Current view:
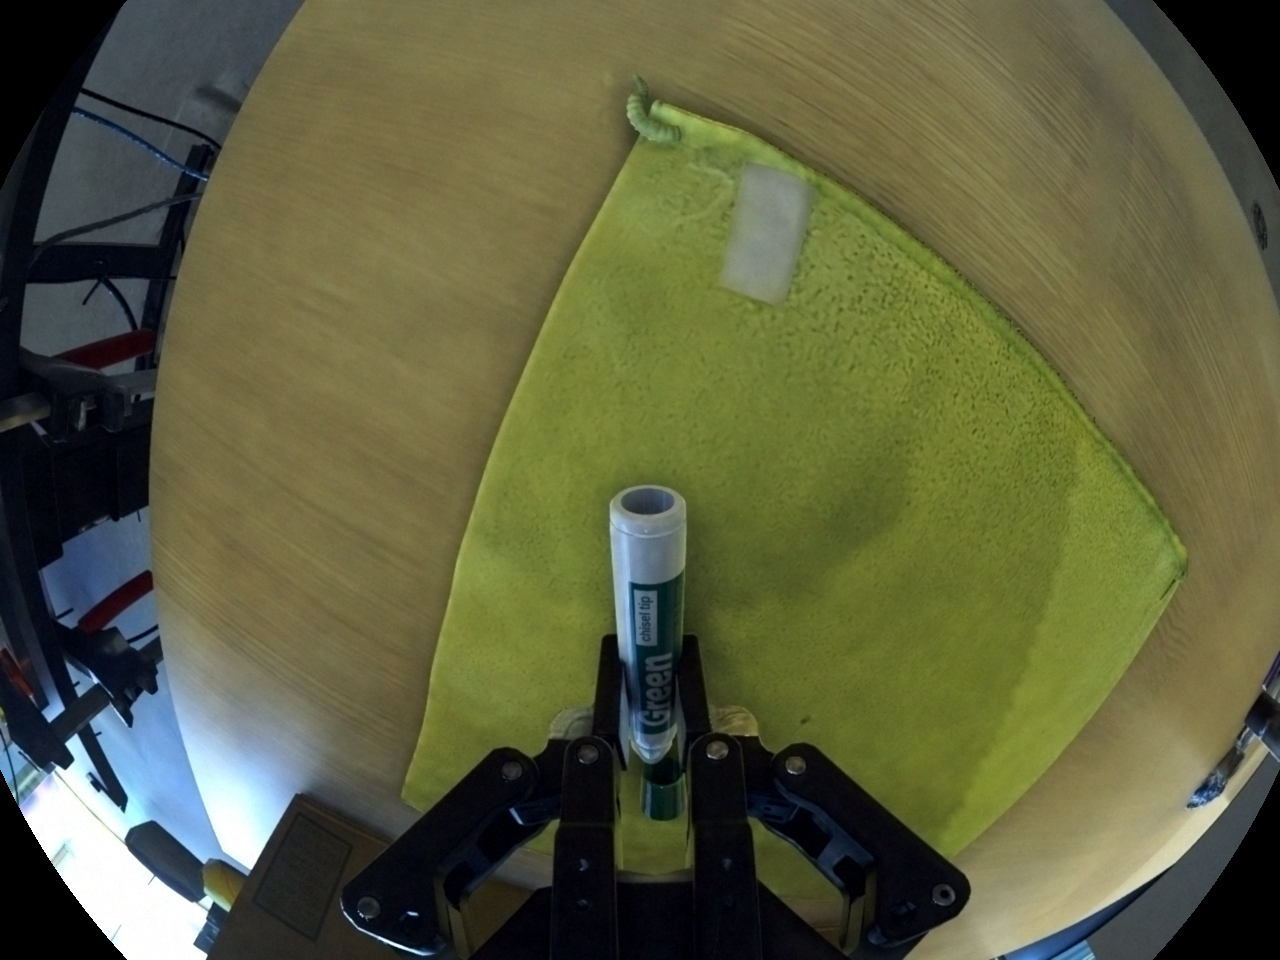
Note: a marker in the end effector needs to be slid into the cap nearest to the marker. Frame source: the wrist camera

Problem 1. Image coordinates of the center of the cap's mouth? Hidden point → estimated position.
[663, 770]
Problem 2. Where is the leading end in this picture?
[651, 754]
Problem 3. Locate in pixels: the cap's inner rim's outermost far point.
[662, 756]
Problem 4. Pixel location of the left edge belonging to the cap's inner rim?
[643, 771]
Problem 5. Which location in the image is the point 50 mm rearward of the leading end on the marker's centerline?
[650, 669]
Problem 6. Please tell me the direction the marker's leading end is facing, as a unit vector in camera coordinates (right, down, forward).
[0.02, 0.89, 0.45]
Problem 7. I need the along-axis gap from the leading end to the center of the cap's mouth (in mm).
10 mm
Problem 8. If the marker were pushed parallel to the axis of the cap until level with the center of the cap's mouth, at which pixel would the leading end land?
[652, 771]
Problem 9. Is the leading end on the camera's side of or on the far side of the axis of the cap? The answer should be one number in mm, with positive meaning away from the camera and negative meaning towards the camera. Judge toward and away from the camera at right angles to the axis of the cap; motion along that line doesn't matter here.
0
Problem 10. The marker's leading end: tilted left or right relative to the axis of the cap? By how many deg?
Left, 1 deg
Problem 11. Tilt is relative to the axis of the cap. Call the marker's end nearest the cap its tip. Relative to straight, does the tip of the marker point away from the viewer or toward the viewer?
away
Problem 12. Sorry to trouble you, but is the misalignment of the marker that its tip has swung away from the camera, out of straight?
Yes
